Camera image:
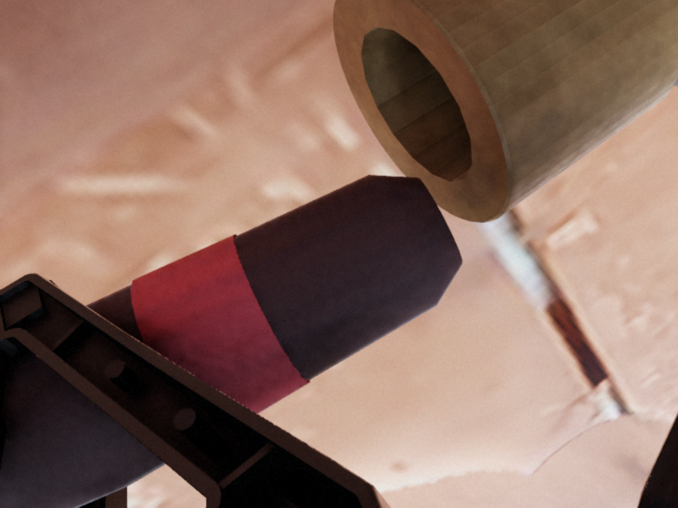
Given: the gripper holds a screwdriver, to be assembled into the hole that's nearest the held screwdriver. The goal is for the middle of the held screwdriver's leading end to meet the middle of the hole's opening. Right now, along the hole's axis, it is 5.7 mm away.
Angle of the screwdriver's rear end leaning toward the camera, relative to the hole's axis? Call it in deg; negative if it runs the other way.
-16
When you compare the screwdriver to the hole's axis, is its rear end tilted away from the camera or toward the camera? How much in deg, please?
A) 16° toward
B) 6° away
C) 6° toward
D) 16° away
D
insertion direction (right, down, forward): [0.76, -0.51, 0.40]
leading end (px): (439, 220)
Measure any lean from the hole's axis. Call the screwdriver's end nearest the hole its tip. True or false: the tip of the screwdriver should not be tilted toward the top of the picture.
False
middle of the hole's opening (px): (414, 106)
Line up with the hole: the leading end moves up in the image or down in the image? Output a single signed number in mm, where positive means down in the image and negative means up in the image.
-17.7
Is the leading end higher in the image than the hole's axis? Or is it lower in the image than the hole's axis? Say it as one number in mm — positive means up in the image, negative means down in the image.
-17.7
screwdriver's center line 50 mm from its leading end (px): (156, 368)
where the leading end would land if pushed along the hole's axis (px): (465, 202)
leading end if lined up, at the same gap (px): (386, 124)
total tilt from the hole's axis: 17°
